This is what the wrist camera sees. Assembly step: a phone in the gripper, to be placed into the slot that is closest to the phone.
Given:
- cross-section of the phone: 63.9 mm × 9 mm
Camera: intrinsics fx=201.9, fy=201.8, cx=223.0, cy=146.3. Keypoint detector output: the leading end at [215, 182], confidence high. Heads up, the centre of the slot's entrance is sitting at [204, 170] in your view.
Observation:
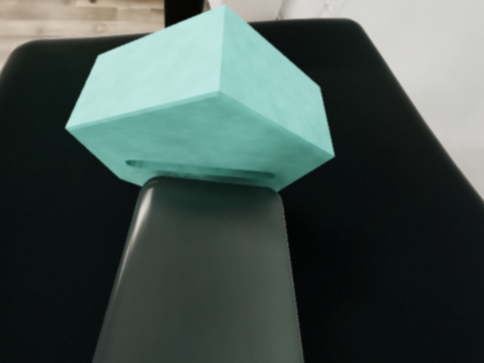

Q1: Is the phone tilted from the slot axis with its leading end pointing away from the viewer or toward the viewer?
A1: away
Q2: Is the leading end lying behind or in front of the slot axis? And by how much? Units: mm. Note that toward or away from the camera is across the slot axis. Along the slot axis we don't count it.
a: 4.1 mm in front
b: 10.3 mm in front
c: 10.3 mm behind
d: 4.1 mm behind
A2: c
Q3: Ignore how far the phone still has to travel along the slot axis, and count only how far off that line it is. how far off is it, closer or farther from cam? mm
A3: farther, 10.3 mm
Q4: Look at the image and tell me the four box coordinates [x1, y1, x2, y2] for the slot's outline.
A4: [127, 160, 278, 179]
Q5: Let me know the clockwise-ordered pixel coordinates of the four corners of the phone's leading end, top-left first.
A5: [152, 173], [274, 185], [270, 190], [154, 179]
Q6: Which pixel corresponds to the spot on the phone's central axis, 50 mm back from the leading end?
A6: [206, 321]
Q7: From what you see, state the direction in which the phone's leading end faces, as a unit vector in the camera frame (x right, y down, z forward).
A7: [0.03, -0.83, 0.56]
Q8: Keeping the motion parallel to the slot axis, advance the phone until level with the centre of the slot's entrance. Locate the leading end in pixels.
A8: [215, 178]
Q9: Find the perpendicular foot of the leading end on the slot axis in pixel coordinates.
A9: [204, 174]
